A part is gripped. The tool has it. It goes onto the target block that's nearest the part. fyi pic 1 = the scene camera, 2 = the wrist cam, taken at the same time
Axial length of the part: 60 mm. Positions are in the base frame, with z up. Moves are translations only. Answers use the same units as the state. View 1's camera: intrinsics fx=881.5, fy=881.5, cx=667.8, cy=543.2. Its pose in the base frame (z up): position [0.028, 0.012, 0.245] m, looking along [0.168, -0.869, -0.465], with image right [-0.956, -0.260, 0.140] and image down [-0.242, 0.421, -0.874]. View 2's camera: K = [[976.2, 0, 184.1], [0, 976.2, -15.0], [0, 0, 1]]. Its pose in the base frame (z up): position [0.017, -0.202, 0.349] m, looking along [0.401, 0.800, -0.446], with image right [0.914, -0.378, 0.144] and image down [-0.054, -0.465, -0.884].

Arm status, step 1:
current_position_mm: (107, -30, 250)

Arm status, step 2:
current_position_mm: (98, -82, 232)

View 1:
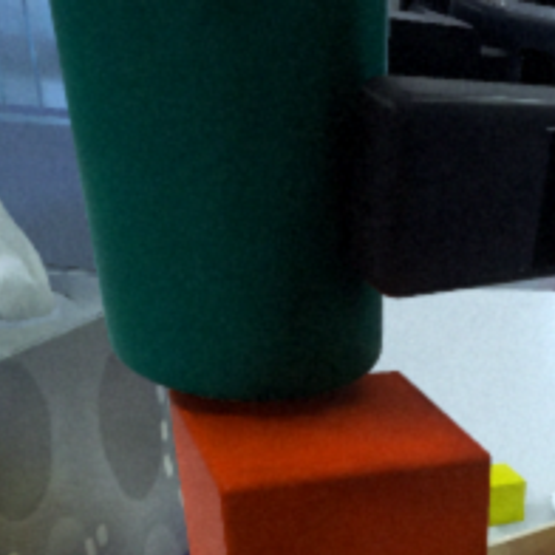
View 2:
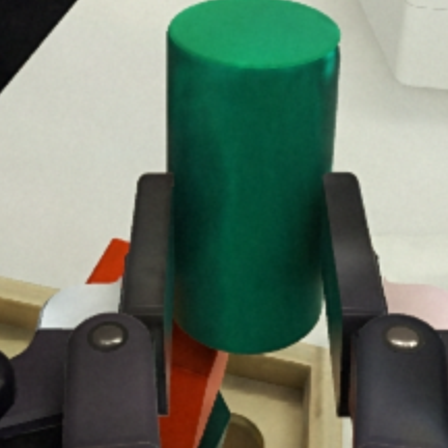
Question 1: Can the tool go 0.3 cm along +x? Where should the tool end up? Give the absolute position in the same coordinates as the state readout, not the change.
(101, -82, 232)
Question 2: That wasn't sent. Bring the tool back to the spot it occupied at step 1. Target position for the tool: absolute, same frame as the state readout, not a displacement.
(107, -30, 250)
